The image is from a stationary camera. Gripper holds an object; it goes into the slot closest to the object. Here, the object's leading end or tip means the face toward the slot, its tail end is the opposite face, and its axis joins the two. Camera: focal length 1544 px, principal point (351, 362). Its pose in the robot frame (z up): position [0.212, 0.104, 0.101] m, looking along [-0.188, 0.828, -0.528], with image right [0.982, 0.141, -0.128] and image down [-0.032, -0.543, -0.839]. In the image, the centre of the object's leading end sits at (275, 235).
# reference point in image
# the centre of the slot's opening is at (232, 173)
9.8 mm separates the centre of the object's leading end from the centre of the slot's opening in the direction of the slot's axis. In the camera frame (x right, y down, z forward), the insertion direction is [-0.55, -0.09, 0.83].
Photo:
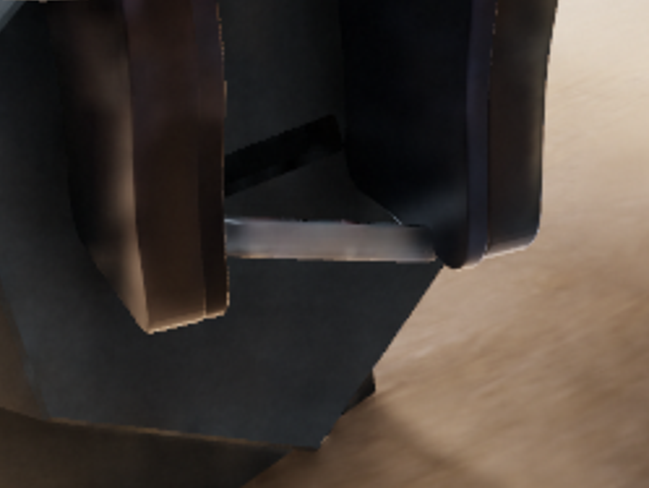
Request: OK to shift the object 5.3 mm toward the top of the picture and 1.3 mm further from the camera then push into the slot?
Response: Not yet. Roll the object 21.9° anticlockwise, as seen from its tail end. Then make that move, and slide it straight in.

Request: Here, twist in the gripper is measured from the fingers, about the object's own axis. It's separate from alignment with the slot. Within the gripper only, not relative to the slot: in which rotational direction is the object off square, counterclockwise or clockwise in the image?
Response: Clockwise

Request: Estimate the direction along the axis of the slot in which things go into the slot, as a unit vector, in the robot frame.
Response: [-0.69, 0.66, -0.29]

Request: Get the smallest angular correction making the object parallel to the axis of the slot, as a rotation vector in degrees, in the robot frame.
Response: [-1, -1, 0]

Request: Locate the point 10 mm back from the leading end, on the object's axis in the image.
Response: (340, 241)

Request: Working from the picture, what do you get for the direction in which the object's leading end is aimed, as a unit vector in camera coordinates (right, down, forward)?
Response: [-0.56, -0.12, 0.82]

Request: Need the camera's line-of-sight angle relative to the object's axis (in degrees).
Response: 31.0

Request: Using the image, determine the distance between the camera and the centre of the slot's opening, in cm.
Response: 14.0 cm

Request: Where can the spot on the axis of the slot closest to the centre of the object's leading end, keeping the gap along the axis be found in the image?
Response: (288, 172)

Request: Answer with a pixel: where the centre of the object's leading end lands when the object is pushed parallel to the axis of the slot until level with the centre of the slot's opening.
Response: (219, 232)

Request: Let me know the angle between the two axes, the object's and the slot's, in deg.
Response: 1.5
